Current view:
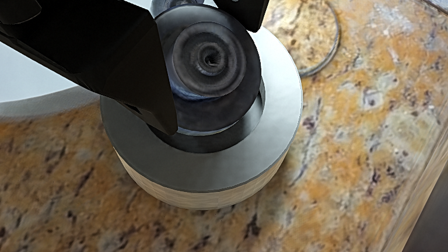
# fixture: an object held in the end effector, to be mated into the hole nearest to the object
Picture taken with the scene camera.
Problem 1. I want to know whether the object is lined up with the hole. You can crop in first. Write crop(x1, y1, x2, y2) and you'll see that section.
crop(100, 0, 320, 220)
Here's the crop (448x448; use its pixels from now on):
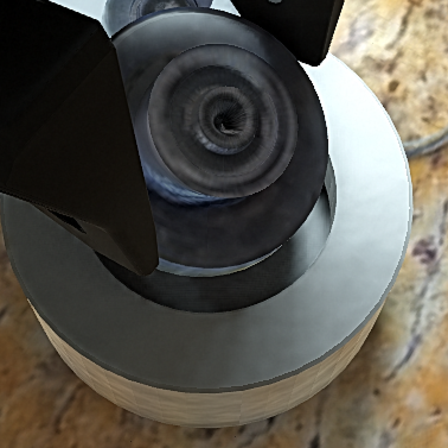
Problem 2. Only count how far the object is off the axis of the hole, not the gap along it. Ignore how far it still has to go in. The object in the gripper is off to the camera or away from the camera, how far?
Away from the camera, 4.1 mm.
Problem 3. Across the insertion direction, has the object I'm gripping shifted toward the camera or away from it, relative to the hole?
It has shifted away from the camera.
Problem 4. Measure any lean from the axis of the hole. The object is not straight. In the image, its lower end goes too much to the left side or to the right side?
left
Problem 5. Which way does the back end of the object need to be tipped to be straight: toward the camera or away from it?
The back end needs to be tipped away from the camera.
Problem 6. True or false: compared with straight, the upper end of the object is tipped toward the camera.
True
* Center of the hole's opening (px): (208, 189)
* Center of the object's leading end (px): (196, 143)
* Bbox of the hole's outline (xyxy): [78, 77, 336, 312]
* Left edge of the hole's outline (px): (78, 192)
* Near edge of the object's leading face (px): (190, 276)
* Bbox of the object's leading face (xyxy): [62, 13, 318, 276]
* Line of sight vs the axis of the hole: 25 degrees
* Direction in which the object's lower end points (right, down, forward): [-0.34, 0.13, 0.93]
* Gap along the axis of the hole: 11.7 mm
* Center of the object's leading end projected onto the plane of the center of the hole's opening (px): (197, 170)
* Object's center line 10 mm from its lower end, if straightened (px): (195, 117)
